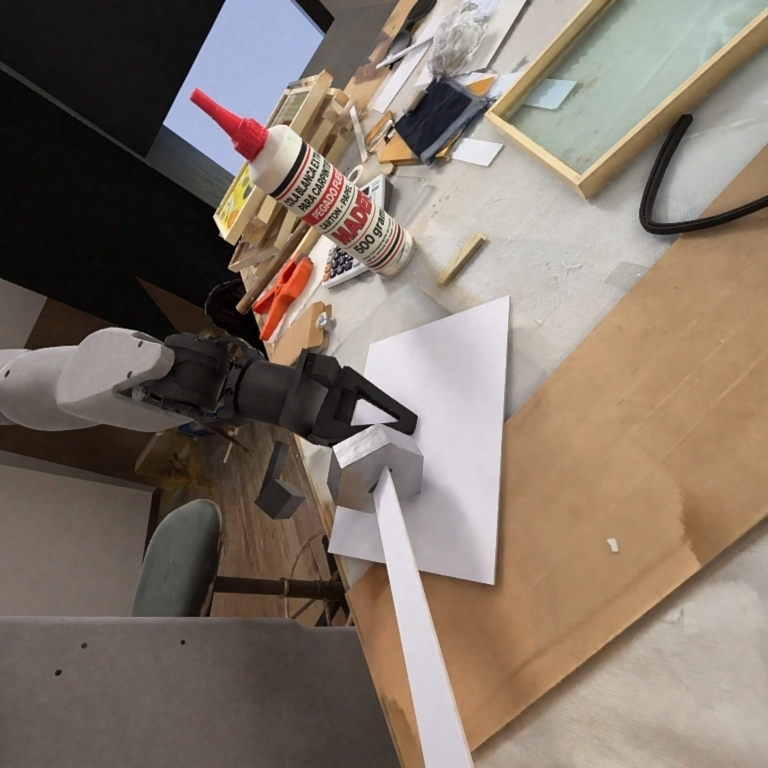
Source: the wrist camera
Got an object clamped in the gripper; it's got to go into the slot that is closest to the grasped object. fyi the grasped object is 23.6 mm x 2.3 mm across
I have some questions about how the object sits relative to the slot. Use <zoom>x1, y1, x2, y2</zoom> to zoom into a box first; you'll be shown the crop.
<zoom>320, 430, 490, 600</zoom>
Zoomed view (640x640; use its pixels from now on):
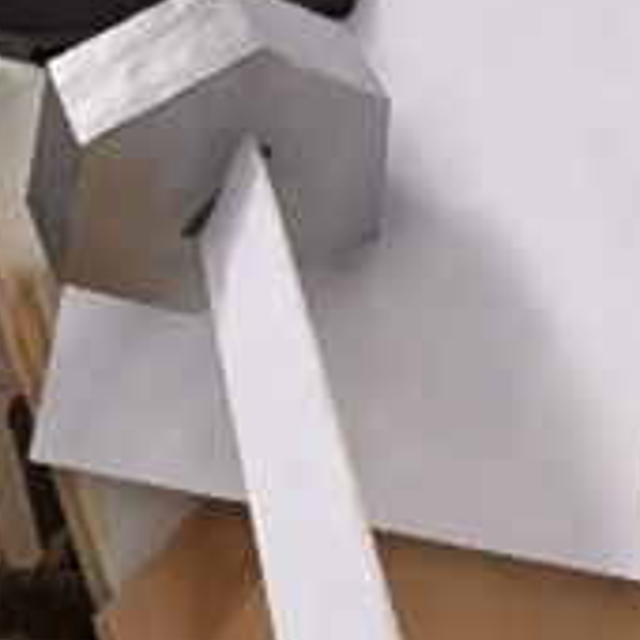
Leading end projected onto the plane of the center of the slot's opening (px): [216, 165]
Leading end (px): [228, 188]

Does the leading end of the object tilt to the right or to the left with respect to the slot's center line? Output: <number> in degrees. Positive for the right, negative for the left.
+7

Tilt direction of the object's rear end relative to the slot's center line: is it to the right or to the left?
Left
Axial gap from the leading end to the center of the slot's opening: 6.1 mm
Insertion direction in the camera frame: [-0.37, -0.56, 0.74]

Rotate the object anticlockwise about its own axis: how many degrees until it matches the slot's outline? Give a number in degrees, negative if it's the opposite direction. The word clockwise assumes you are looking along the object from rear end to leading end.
-15
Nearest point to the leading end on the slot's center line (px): [237, 215]
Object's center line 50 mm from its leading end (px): [268, 360]
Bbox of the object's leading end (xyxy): [199, 134, 257, 242]
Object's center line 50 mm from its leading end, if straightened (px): [338, 413]
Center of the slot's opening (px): [226, 192]

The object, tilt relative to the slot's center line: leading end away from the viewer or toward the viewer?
Away

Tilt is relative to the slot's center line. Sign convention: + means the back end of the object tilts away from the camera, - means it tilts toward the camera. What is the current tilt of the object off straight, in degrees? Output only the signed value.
-21

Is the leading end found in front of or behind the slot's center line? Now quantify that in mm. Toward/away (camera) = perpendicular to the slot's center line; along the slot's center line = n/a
In front, 8.9 mm

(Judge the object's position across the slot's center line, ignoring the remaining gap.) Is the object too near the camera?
Yes
